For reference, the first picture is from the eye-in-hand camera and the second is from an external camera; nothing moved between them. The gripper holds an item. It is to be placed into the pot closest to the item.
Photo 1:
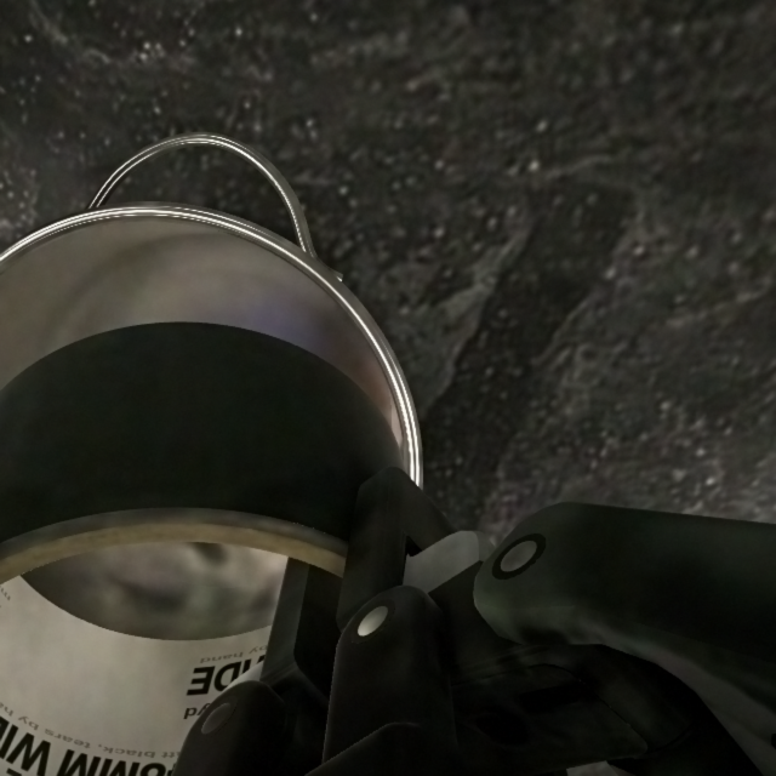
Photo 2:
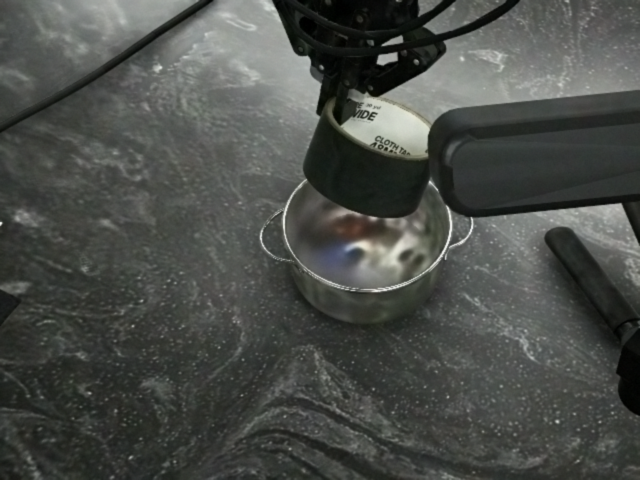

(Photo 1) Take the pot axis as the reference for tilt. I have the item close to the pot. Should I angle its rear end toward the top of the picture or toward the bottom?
Top

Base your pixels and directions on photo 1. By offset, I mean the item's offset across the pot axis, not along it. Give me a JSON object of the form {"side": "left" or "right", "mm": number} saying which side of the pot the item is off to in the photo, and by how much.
{"side": "right", "mm": 15.6}

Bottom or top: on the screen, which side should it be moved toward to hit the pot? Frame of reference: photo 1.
top

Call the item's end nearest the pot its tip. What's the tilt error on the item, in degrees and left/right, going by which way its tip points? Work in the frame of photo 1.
11.9° left
